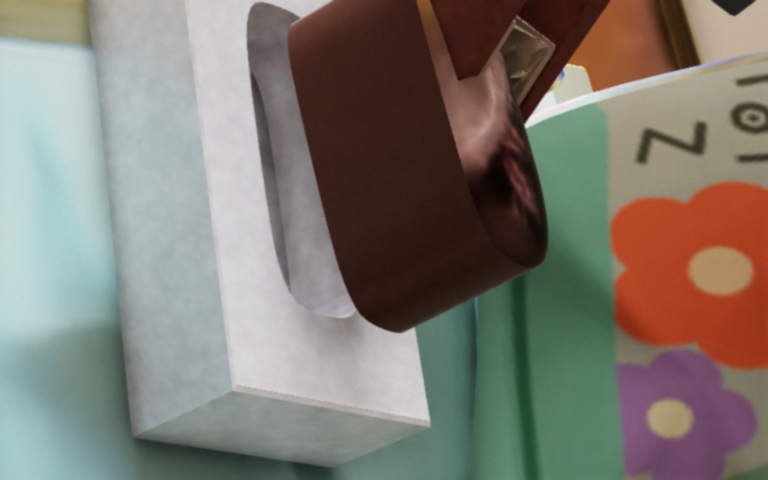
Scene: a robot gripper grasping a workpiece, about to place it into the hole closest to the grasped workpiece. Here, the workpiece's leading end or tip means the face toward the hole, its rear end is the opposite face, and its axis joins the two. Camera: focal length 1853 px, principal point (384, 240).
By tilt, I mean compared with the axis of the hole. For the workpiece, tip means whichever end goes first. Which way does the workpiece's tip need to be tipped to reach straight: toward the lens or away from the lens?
Away from the lens, by 9°.
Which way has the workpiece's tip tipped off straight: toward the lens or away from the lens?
Toward the lens, by 9°.
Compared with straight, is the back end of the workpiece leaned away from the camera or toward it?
Away from the camera
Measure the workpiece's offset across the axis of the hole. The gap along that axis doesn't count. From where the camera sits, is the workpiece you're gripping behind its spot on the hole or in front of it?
In front
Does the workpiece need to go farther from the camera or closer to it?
Farther from the camera, by 3.4 mm.
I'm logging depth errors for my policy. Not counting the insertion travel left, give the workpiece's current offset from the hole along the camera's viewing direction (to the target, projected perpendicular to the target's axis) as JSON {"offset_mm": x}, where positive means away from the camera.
{"offset_mm": -3.4}
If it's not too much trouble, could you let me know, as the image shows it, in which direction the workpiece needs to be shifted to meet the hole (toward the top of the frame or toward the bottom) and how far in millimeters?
Toward the top of the frame, 8.7 mm
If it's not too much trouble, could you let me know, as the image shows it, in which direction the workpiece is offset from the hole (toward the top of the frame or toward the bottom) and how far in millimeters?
Toward the bottom of the frame, 8.7 mm
